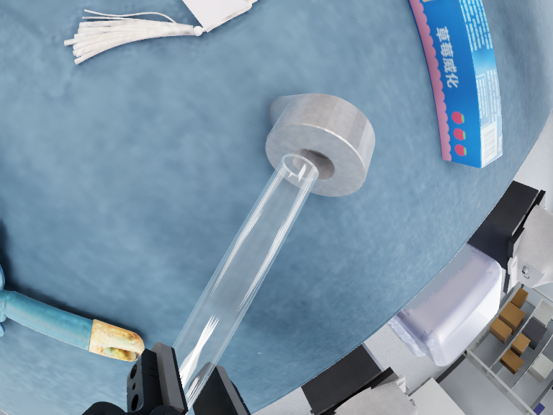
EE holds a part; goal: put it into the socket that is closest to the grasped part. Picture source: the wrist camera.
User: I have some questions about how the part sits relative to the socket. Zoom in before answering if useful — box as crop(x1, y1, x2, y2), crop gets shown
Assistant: crop(160, 130, 370, 340)
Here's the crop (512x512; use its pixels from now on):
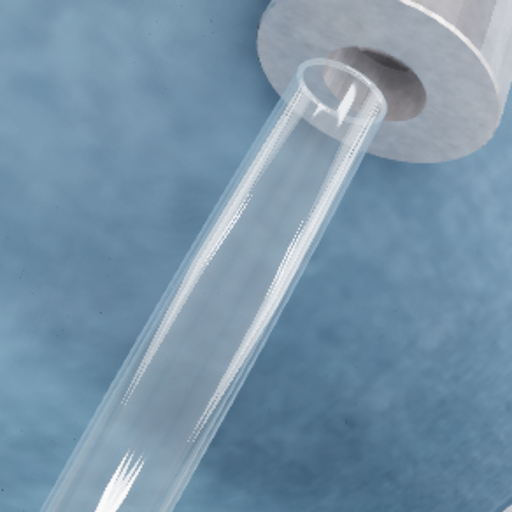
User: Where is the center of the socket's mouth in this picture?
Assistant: (373, 85)
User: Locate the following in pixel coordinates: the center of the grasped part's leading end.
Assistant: (342, 90)
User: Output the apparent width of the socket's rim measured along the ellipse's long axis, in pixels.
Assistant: 111 px
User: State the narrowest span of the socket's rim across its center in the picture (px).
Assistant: 65 px
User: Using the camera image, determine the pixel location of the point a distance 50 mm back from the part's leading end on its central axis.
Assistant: (221, 306)
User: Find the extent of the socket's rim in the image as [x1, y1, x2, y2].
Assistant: [322, 46, 426, 121]
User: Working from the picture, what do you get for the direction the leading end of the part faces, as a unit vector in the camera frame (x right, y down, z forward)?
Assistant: [0.46, -0.82, 0.33]
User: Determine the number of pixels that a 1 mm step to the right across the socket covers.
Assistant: 4.8
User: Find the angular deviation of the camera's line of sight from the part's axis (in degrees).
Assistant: 60 degrees
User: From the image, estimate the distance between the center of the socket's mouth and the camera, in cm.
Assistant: 13.8 cm
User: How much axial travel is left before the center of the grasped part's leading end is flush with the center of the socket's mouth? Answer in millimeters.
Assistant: 5.0 mm
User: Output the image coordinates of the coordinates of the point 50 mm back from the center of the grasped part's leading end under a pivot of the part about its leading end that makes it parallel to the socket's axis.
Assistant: (236, 309)
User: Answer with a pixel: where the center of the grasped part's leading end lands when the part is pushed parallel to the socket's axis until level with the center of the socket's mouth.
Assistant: (350, 72)
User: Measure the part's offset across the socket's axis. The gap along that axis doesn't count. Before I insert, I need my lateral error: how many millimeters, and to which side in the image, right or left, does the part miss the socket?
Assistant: 5.4 mm, left
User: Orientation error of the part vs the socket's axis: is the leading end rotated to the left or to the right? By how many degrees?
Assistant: right, 3 degrees
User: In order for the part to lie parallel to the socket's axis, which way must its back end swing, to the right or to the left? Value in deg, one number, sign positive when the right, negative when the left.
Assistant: +3
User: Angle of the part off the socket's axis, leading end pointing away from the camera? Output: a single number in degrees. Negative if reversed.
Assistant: -5
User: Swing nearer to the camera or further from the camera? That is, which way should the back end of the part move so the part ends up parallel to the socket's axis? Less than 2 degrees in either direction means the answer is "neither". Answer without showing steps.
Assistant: nearer
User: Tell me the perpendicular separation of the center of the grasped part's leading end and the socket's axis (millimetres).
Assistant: 5.5 mm
